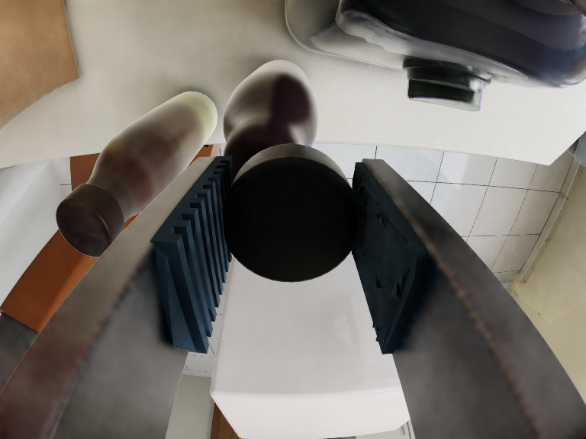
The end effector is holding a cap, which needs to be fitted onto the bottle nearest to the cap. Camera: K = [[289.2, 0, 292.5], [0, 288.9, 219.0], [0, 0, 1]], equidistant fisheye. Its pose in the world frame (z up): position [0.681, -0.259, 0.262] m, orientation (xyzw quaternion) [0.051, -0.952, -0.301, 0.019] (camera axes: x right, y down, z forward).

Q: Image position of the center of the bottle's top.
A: (259, 171)

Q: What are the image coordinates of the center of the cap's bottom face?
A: (290, 201)

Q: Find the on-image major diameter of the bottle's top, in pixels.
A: 66 px

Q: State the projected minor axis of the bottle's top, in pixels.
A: 59 px

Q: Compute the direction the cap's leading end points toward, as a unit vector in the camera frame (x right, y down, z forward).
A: [-0.01, -0.45, 0.89]

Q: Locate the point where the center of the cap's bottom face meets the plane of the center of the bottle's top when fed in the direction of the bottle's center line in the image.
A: (290, 172)

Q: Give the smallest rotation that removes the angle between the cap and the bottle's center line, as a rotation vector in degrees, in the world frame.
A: [-8, -1, 0]

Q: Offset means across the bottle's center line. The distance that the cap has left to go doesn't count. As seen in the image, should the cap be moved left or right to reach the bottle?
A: Left

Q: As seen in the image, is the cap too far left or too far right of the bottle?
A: Too far right

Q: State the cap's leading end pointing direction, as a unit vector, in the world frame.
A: [-0.01, 0.14, -0.99]

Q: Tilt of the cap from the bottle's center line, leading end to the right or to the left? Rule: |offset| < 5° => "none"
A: none

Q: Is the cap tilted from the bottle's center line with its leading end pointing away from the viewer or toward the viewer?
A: Away

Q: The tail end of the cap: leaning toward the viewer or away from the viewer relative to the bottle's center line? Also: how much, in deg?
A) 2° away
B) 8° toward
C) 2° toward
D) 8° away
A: B

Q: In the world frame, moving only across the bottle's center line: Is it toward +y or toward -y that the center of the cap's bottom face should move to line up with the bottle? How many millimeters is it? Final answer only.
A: +y, 1 mm
